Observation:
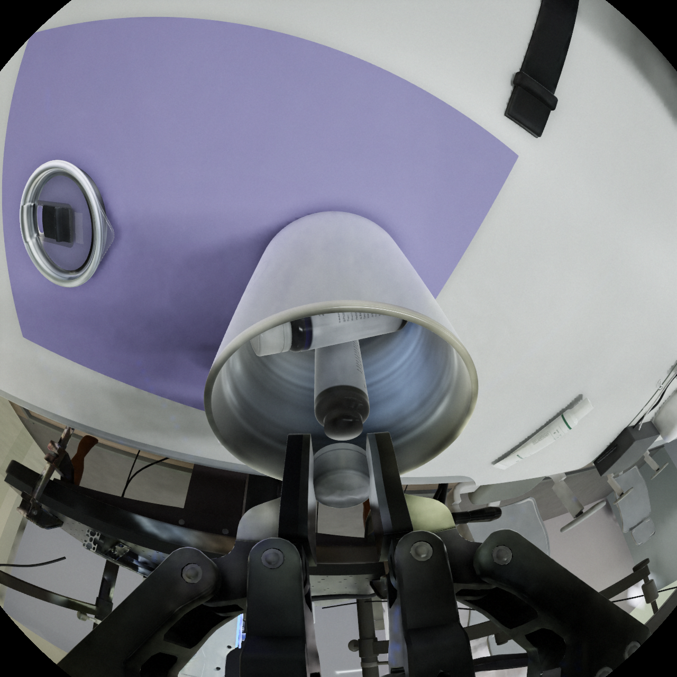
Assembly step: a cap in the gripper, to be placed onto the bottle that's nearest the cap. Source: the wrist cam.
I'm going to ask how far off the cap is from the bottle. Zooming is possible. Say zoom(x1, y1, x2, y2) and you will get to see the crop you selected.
zoom(270, 370, 420, 520)
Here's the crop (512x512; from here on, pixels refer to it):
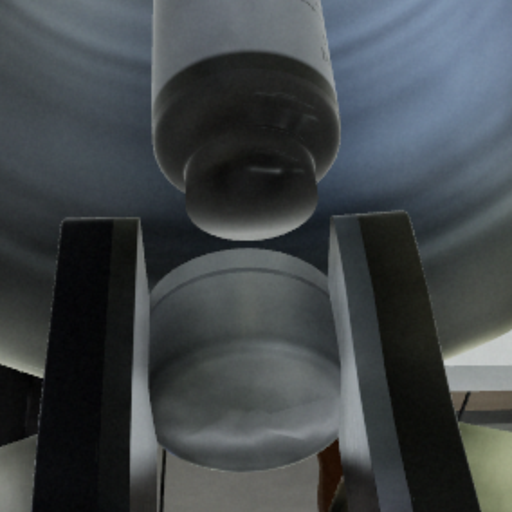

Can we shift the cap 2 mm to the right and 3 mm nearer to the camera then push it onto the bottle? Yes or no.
No. That move goes the wrong way. Tilt the cap's tail end 15° further from the camera, pivoting on its leading end. Shift the cap 2 mm to the right and 3 mm further from the camera. Then slide it straight on.

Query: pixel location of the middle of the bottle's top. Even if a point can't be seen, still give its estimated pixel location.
[251, 203]

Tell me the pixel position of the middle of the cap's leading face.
[242, 319]

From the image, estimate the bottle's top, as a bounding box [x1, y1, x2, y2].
[185, 161, 317, 240]

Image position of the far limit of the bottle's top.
[254, 240]

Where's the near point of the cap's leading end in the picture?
[236, 246]

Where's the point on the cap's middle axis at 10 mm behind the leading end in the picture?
[247, 388]

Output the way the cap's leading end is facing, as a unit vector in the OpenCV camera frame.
[-0.04, -0.35, 0.93]

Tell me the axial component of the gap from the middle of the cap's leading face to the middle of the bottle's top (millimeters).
18 mm

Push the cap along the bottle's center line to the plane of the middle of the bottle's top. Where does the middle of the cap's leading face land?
[234, 190]
